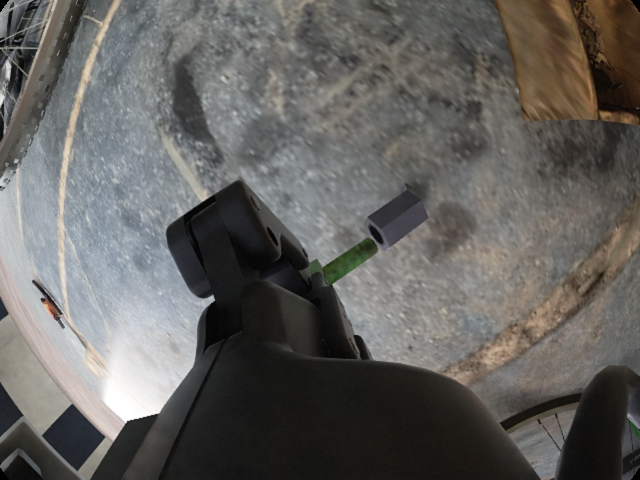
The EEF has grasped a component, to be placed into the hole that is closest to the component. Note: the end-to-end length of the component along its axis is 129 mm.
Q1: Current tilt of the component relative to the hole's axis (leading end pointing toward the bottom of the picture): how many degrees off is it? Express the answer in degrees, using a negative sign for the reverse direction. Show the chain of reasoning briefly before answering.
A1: Leading end at x=373, y=244
30 mm back along its center line: x=337, y=269
If it were straight, that would be at x=336, y=270
The difference has a component of 0.7 px toward the top of the picture
At about 1.56 px/mm, that's 0.7 / 1.56 = 0.4 mm
Its tail end leans asin(0.4 / 30) = 1° that way, so its leading end points toward the bottom of the picture
Answer: 1
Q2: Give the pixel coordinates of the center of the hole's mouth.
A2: x=376, y=234
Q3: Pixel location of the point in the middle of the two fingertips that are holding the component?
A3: x=311, y=284
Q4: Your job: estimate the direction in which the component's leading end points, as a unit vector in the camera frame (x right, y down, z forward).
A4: [0.82, -0.52, 0.24]
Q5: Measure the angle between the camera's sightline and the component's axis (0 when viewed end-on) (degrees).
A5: 67
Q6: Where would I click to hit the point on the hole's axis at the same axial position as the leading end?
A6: x=369, y=239
